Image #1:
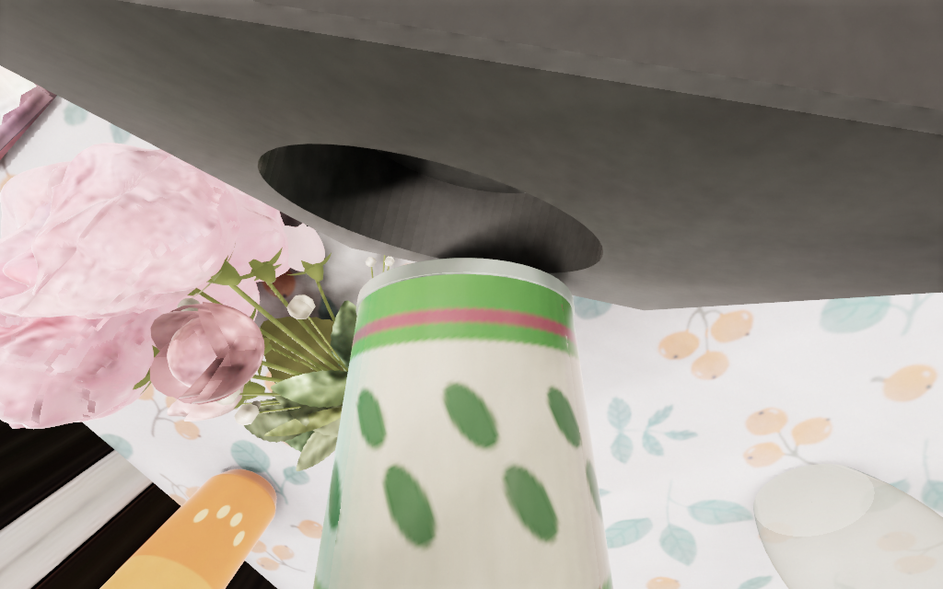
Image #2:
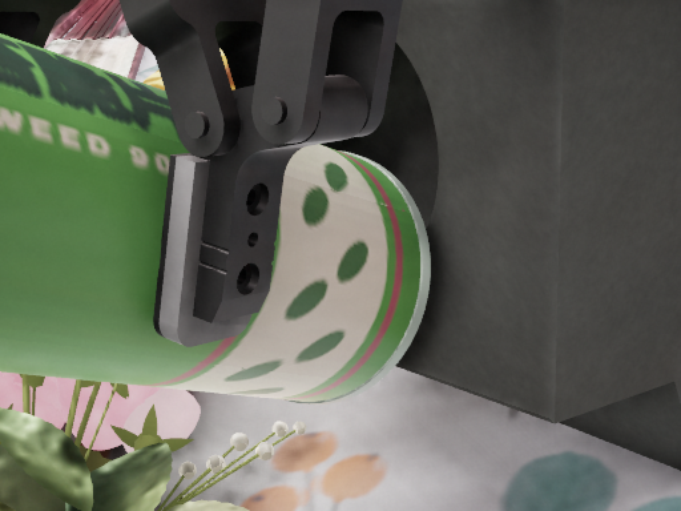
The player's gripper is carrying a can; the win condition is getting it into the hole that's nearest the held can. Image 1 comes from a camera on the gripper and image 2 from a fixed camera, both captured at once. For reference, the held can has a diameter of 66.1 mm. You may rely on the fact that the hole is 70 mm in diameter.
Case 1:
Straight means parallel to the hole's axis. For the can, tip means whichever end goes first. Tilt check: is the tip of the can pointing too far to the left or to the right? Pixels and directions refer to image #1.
left
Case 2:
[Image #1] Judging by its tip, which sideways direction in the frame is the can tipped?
Left
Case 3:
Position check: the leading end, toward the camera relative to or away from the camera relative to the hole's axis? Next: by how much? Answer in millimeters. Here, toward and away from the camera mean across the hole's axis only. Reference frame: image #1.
away, 30.2 mm
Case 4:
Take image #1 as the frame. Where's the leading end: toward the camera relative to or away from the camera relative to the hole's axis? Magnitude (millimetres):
away, 30.2 mm
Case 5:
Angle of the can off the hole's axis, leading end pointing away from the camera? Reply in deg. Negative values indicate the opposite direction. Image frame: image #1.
22
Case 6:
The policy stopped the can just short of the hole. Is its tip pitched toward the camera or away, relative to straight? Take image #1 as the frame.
Its tip is pitched away from the camera.
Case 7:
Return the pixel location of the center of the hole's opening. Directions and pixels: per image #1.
(439, 233)
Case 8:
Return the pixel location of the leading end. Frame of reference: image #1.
(465, 311)
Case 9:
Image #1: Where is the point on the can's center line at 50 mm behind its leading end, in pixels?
(464, 493)
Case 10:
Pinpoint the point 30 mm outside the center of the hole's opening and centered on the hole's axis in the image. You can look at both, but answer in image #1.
(408, 364)
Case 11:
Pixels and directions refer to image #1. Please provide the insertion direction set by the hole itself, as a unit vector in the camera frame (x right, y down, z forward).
[0.22, -0.97, 0.07]
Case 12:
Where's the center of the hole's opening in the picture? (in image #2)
(348, 147)
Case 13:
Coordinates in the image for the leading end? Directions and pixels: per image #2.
(322, 277)
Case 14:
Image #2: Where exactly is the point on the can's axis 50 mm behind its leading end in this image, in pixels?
(198, 250)
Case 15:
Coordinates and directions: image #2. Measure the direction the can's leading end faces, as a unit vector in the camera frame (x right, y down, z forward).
[0.57, 0.14, 0.81]
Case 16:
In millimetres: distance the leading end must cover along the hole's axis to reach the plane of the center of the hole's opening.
15.6 mm
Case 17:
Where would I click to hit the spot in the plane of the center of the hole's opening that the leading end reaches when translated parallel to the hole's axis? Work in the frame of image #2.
(367, 266)
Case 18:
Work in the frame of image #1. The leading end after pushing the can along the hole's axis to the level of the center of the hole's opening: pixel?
(476, 264)
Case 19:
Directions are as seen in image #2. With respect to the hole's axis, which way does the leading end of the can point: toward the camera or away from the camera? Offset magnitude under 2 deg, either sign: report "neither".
away
